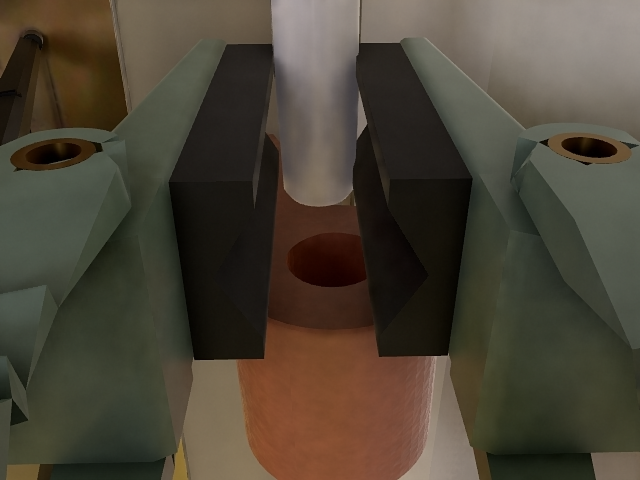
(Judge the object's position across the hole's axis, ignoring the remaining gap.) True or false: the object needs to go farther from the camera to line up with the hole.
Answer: False
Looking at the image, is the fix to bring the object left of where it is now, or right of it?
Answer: The fix is to bring it right.
